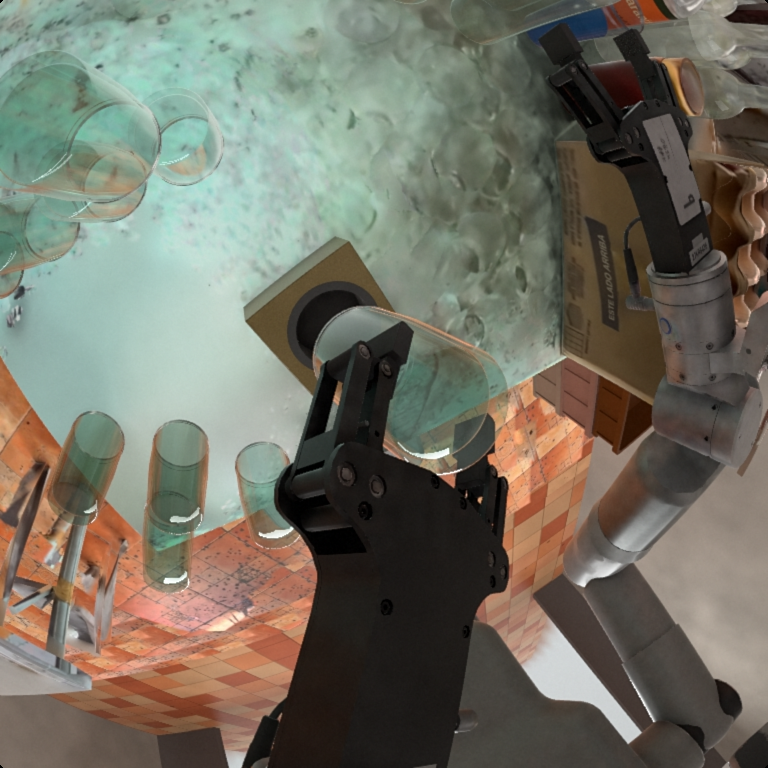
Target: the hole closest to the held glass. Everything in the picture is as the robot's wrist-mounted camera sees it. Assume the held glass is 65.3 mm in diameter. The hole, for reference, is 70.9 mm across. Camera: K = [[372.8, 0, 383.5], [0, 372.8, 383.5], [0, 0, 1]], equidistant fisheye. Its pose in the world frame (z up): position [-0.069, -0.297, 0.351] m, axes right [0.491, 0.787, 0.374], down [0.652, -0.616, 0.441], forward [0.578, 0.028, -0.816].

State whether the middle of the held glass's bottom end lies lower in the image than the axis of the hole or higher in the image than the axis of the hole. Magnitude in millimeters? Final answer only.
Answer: higher, 15.8 mm

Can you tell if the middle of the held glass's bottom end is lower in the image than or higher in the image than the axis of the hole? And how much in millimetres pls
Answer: higher, 15.8 mm

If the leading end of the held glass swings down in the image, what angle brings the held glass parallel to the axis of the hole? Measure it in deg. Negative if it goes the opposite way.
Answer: -11

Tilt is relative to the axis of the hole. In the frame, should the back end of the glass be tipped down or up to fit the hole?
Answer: down

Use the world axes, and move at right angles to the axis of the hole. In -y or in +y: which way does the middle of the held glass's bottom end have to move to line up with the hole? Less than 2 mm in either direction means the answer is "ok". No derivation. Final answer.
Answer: ok
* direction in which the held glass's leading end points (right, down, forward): [-0.37, -0.26, 0.89]

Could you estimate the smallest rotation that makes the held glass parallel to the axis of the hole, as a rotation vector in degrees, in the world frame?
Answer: [6, 10, 0]

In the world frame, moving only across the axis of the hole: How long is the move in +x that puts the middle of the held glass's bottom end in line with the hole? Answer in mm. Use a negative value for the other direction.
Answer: 17.9
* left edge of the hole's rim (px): (296, 334)
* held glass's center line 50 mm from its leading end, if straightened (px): (394, 393)

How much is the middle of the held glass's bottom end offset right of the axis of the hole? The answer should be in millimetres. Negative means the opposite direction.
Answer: -8.5

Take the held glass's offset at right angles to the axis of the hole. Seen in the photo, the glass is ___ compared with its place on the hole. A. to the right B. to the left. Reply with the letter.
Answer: B
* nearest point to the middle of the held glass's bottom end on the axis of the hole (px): (375, 376)
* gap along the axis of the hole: 100.4 mm
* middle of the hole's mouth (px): (335, 328)
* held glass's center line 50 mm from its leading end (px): (393, 376)
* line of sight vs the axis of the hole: 24°
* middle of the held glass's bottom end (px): (362, 356)

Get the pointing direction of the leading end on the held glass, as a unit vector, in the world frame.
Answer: [0.17, -0.10, -0.98]
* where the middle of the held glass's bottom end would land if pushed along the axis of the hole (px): (325, 313)
